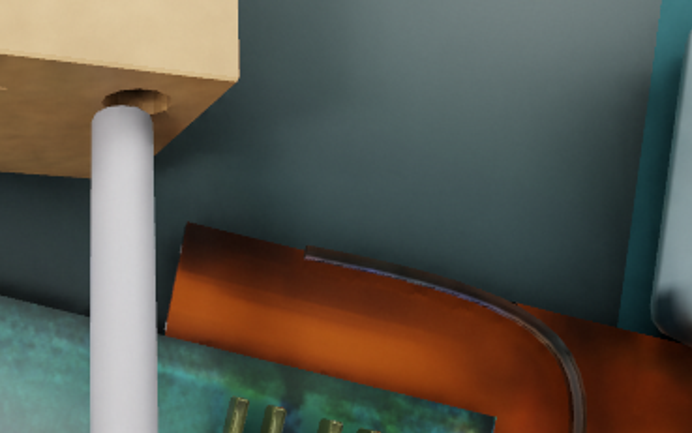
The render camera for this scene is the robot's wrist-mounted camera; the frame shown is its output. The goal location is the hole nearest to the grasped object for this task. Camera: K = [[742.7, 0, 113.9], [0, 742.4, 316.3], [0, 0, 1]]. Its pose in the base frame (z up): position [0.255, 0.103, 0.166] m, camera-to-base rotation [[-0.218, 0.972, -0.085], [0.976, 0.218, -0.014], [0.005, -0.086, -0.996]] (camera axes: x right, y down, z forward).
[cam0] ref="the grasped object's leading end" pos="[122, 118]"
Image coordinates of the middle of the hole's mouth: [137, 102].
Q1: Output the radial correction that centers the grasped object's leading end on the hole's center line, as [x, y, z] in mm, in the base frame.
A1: [-0.5, 2.4, 1.9]
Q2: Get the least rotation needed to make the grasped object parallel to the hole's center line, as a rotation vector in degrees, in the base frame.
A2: [-2, 8, 0]
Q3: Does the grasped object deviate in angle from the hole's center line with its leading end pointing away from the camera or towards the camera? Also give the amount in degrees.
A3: 9° away
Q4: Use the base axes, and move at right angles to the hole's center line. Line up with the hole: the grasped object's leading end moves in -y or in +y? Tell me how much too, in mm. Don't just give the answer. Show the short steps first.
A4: Move right ≈ 2.5 mm, along [-0.22, 0.98, 0.03]
Move away from the camera ≈ -1.8 mm, along [-0.01, 0.03, -1.00]
y: 2.5 × 0.98 + -1.8 × 0.03 = 2.4 mm
So: 2.4 mm +y
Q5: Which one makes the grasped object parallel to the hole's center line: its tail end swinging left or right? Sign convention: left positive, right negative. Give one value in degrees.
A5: 0
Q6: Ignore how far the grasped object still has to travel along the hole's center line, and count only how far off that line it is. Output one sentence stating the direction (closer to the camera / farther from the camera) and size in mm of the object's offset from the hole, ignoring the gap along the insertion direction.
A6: The object is 1.8 mm farther from the camera.
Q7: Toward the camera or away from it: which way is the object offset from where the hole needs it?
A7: Away
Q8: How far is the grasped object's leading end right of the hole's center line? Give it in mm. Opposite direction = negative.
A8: -2.5
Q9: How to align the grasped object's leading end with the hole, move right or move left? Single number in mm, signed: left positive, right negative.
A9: -2.5
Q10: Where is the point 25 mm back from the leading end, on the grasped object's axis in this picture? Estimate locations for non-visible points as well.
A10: [123, 264]
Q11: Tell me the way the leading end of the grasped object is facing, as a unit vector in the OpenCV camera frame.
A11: [0.00, -0.97, 0.23]
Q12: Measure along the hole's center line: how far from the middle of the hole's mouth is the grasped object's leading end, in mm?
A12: 1.9 mm
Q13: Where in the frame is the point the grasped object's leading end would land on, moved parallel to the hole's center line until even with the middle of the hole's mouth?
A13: [122, 107]
